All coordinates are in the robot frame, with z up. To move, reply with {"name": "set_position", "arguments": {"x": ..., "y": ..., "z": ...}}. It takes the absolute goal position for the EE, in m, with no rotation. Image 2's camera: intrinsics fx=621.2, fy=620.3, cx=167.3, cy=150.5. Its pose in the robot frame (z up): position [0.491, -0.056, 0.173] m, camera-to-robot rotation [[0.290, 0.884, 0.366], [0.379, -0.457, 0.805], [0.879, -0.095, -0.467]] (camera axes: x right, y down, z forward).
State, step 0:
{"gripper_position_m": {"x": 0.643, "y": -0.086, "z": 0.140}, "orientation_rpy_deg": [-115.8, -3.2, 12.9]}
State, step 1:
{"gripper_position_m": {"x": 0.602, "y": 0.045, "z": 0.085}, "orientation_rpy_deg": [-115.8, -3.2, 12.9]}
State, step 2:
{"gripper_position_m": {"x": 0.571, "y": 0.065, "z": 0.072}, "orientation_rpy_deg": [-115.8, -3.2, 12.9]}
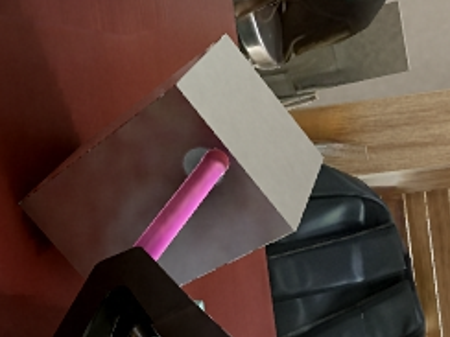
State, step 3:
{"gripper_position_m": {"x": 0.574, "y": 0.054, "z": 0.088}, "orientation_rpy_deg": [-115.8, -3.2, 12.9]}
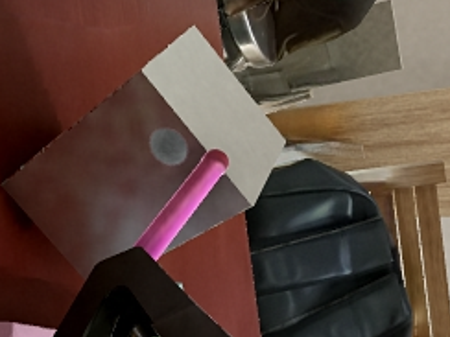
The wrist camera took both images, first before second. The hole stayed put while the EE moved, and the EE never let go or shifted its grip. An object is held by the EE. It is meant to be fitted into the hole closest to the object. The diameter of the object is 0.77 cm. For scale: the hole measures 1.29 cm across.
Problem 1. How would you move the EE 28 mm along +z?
{"name": "set_position", "arguments": {"x": 0.574, "y": 0.054, "z": 0.116}}
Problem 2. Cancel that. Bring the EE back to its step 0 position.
{"name": "set_position", "arguments": {"x": 0.643, "y": -0.086, "z": 0.140}}
